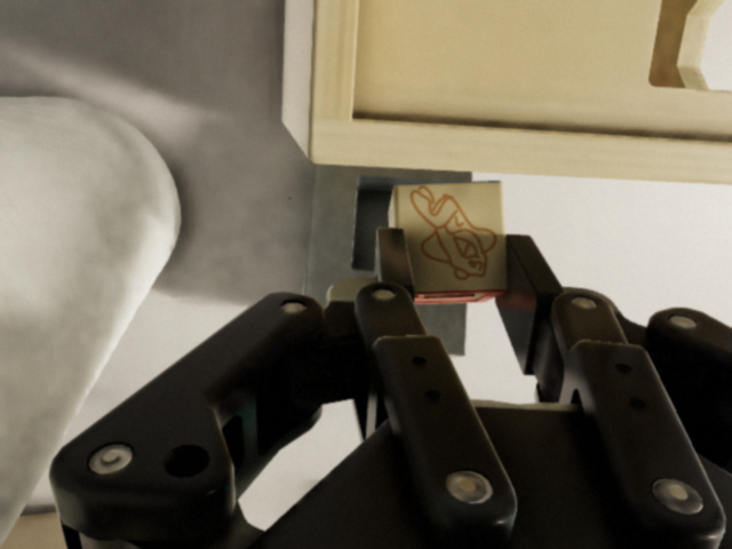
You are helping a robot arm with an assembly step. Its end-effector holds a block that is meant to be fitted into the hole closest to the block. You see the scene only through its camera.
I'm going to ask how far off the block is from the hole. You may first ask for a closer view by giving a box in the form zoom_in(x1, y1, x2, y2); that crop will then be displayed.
zoom_in(260, 130, 570, 440)
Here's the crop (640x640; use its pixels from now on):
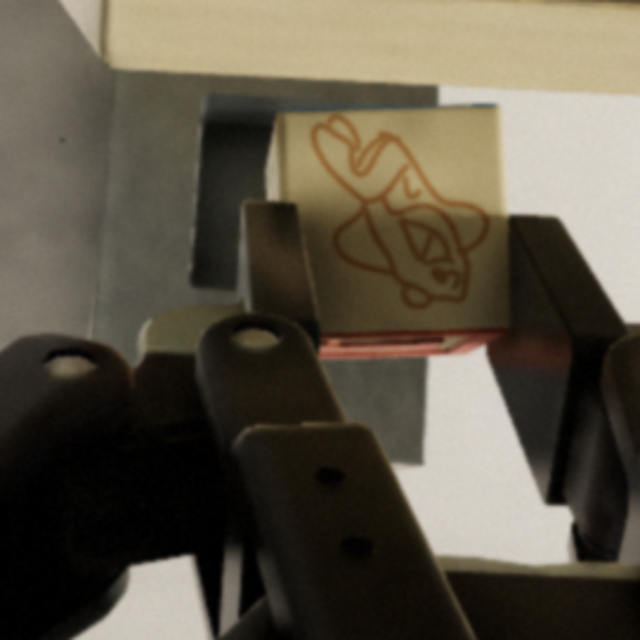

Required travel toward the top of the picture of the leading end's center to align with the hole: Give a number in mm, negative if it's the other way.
+18.1

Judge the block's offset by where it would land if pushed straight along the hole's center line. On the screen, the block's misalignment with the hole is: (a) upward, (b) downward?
(b) downward

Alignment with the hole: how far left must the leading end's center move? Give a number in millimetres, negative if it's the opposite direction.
+8.6

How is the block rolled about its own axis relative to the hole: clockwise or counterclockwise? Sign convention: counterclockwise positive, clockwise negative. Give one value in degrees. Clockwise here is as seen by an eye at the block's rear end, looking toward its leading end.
+5

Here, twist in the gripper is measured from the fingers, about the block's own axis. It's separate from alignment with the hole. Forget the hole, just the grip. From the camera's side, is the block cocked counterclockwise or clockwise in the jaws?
counterclockwise

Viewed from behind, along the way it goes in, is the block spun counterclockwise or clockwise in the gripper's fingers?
counterclockwise

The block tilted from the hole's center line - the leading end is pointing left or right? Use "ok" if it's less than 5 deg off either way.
ok
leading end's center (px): (366, 258)
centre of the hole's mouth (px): (293, 195)
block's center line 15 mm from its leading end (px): (379, 241)
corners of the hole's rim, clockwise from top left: (202, 92), (396, 105), (387, 300), (188, 287)
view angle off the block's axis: 12 deg
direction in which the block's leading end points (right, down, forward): [-0.01, 0.13, 0.99]

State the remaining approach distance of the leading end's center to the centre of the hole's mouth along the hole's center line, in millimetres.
Can't tell exactly when looking along the axis: roughly 31 to 55 mm. A side view would settle it.
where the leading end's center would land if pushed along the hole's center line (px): (342, 294)
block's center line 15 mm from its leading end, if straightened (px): (380, 238)
